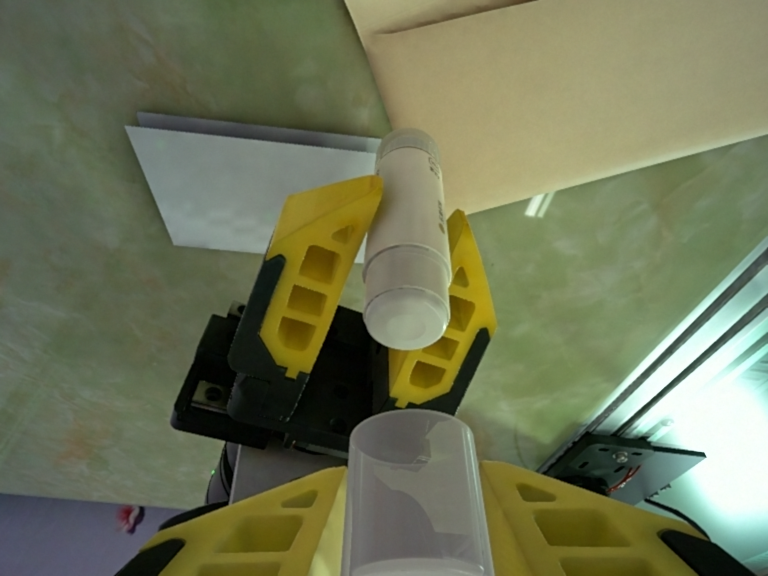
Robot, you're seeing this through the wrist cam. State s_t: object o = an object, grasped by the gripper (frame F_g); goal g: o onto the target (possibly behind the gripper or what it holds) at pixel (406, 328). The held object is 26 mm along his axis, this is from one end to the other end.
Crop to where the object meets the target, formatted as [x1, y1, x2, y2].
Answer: [130, 116, 590, 576]
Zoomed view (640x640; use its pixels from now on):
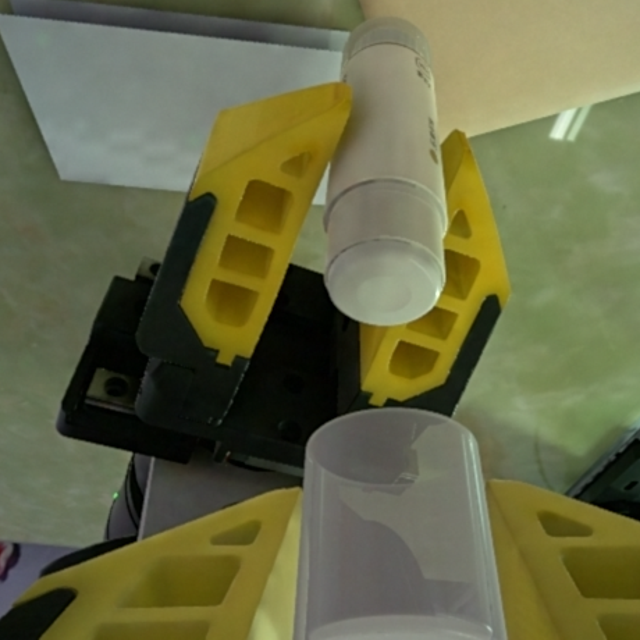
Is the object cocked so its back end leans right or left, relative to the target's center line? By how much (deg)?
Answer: 1° right
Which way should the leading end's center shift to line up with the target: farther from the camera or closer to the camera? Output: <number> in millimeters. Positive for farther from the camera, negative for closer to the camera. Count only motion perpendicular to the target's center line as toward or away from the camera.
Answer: -1.7
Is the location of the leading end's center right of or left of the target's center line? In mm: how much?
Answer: 0.5 mm right
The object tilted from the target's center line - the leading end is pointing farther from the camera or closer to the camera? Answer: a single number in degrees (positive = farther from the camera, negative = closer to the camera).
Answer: -1
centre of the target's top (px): (385,295)
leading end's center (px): (391,450)
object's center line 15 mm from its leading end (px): (395,558)
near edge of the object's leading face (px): (390,406)
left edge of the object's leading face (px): (306,451)
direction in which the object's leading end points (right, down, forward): [0.01, -0.71, 0.71]
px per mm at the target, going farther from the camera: 3.6
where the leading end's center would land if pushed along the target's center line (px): (388,301)
